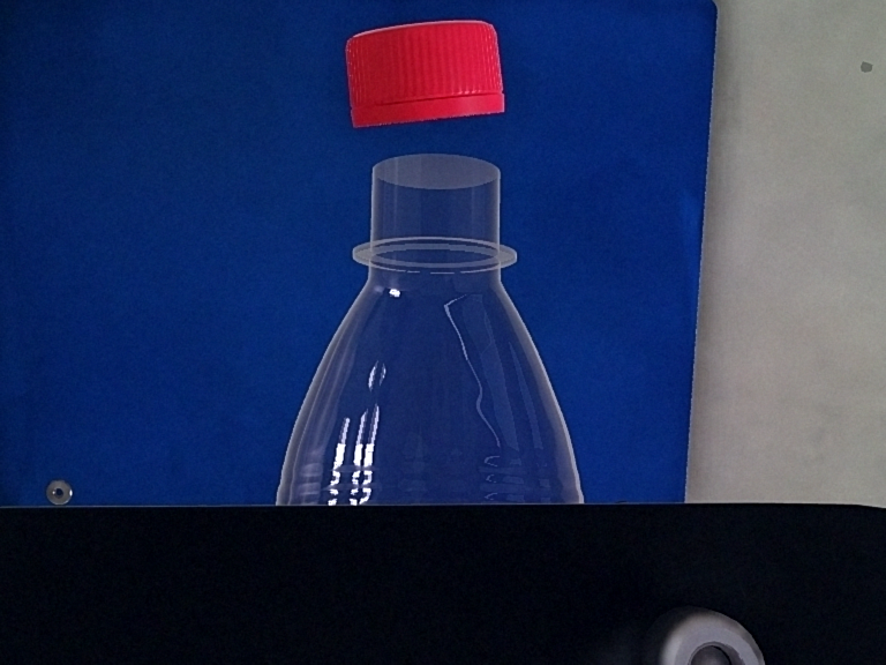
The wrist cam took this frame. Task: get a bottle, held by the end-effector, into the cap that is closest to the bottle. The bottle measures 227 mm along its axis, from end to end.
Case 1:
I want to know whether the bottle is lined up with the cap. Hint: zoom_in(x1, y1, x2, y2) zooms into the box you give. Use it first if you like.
zoom_in(160, 50, 690, 580)
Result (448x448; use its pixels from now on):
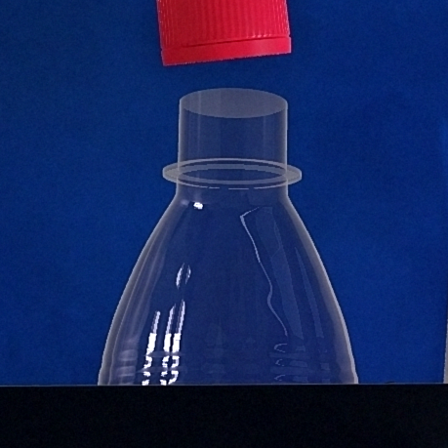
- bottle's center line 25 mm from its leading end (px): (231, 209)
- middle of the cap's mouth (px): (227, 58)
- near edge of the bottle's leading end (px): (234, 87)
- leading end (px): (233, 103)
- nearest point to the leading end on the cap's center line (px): (231, 101)
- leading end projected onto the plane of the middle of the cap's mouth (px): (228, 58)
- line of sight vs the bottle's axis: 74°
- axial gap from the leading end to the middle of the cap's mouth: 10.4 mm
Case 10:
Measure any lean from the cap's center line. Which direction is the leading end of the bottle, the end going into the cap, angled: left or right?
right
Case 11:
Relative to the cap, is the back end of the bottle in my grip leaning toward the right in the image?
No
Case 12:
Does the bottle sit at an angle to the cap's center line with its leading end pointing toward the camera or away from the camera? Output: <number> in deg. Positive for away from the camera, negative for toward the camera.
+19
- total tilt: 20°
